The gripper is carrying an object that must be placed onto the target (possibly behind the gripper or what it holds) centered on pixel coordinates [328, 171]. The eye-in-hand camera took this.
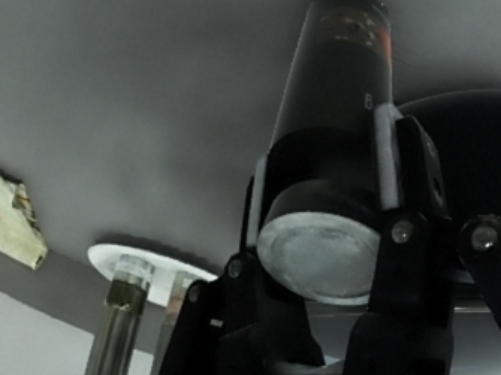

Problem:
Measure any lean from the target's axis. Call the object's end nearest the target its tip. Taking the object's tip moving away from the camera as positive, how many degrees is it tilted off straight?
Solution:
11.2°
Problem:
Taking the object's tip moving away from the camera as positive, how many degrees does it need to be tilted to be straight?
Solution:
-11.2°
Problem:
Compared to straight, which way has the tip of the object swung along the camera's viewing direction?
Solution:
Away from the camera
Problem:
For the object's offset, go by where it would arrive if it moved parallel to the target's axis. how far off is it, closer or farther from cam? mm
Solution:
farther, 2.6 mm
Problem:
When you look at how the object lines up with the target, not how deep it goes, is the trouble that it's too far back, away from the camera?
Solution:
Yes
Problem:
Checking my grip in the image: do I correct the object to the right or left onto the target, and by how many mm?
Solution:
Left, 4.3 mm
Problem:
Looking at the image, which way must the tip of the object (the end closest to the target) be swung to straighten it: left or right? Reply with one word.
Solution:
left
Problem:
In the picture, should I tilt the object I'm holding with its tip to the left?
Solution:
Yes
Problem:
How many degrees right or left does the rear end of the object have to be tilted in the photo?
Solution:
7.9° right.
